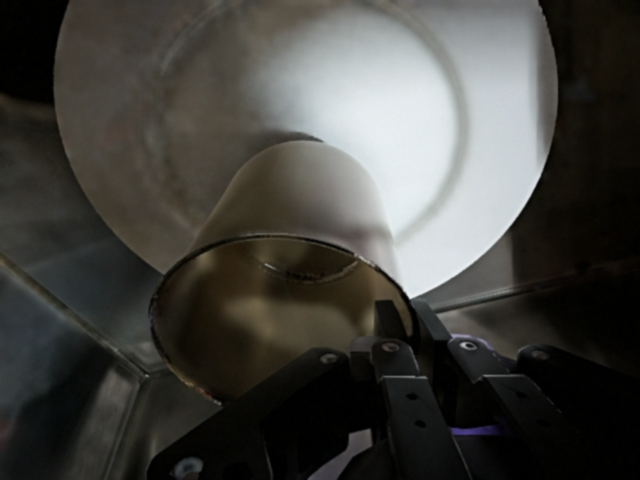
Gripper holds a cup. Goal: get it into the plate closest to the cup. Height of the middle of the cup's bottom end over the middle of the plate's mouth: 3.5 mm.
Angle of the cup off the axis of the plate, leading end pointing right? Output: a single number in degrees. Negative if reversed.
0.6
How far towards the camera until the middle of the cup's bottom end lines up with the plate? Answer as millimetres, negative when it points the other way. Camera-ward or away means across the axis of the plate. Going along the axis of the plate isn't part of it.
21.3
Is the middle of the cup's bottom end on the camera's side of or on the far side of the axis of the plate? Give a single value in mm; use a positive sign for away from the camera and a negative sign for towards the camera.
21.3
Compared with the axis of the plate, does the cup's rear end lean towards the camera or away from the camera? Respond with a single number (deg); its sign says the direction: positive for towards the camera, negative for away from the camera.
4.5
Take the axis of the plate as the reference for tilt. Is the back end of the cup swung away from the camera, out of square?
No
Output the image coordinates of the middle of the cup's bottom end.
(306, 214)
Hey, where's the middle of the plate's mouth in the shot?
(303, 174)
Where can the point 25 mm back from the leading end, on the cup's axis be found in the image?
(304, 245)
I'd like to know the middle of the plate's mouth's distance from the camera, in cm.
20.4 cm
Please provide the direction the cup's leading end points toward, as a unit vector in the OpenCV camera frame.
[0.00, -0.60, 0.80]
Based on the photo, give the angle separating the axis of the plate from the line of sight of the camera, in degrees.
32.8
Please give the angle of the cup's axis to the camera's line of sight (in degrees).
33.6
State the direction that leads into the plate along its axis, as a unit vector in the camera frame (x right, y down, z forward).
[0.00, -0.66, 0.75]
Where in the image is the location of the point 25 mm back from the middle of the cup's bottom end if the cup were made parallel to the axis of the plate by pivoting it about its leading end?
(304, 248)
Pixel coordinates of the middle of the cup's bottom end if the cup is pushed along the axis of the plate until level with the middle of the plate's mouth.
(306, 210)
